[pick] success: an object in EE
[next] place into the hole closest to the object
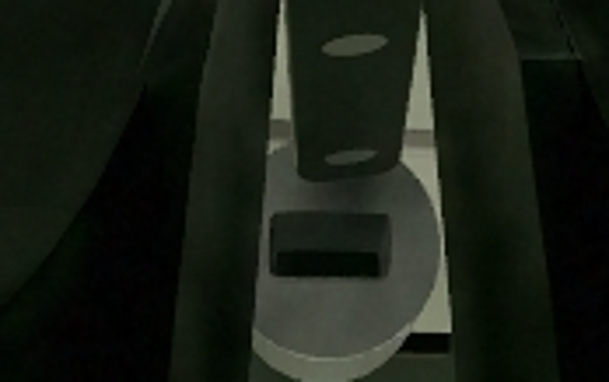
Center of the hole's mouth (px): (330, 244)
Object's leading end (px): (345, 160)
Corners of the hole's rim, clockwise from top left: (270, 210), (391, 212), (391, 279), (267, 277)
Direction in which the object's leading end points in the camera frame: [-0.04, 0.40, 0.91]
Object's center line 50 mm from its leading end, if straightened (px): (356, 70)

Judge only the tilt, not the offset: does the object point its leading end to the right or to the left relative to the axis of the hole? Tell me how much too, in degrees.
Right, 1°

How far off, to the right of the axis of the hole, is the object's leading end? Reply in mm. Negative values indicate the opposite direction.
1.9

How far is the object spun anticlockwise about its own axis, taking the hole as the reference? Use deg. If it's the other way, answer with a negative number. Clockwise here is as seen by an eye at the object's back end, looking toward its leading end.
9

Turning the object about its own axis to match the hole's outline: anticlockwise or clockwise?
Clockwise

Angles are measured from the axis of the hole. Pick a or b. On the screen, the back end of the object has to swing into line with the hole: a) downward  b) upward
a

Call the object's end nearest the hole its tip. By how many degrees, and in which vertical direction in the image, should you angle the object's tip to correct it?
3° up

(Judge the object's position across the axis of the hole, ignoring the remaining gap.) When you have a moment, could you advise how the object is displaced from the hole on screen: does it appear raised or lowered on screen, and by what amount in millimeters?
Raised, 10.6 mm
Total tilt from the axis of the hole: 3°
